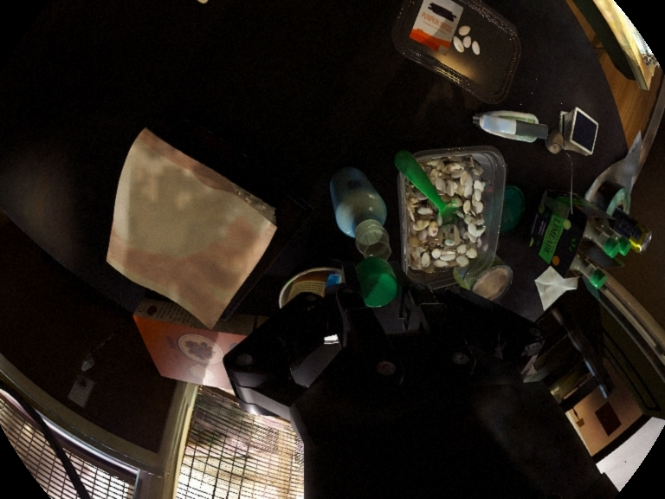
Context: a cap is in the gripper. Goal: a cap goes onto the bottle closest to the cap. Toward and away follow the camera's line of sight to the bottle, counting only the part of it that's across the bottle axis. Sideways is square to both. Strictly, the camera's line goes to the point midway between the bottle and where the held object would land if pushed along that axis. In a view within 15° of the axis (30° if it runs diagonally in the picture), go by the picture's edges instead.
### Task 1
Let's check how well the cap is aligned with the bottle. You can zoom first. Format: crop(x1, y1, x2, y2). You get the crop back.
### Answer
crop(320, 210, 420, 310)
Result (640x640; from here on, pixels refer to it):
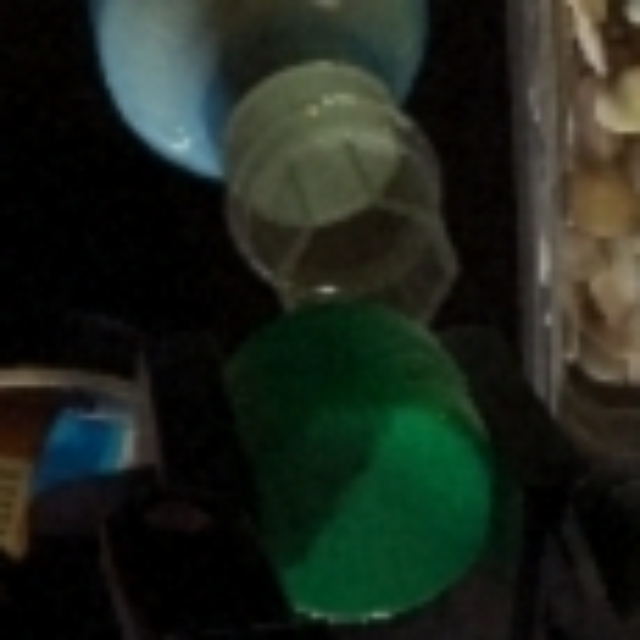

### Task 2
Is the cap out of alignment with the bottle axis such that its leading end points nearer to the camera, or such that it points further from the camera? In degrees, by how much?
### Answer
further, 7°

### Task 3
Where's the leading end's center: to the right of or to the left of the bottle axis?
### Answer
left

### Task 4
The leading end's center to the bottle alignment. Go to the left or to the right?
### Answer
right

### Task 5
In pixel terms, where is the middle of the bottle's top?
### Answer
(367, 276)

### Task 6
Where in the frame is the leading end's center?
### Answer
(333, 413)

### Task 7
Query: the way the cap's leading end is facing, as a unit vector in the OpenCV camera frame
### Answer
[-0.04, -0.41, 0.91]

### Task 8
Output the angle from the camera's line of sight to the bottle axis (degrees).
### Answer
35°

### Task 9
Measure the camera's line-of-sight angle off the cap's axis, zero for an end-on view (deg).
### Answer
32°

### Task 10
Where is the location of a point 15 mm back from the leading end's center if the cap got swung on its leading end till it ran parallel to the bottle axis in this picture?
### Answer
(365, 509)

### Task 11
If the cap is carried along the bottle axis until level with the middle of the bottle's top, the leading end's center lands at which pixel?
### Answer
(294, 296)

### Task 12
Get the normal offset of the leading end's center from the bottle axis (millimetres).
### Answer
8 mm
